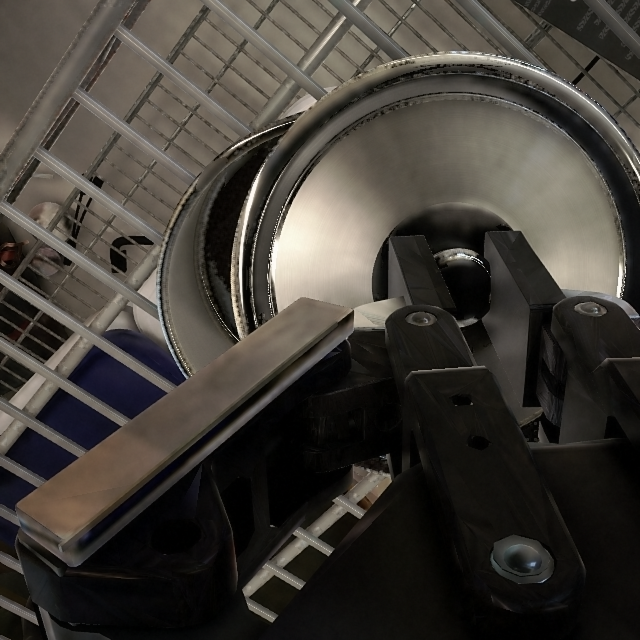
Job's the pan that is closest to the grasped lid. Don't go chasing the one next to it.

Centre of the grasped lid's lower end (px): (447, 278)
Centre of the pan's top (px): (352, 307)
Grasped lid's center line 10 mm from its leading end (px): (456, 287)
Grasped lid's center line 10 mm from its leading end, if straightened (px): (453, 298)
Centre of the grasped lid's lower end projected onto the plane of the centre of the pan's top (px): (440, 258)

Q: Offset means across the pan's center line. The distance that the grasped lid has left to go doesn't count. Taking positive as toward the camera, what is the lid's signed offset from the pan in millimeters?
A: +8.9 mm

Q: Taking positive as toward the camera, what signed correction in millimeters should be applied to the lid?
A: -8.9 mm

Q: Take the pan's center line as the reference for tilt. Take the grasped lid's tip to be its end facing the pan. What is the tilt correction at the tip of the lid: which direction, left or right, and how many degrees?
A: Right, 5°

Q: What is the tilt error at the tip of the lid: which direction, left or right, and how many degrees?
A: Left, 5°

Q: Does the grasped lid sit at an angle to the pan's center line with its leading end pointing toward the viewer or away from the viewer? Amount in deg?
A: Away, 15°
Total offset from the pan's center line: 25.1 mm
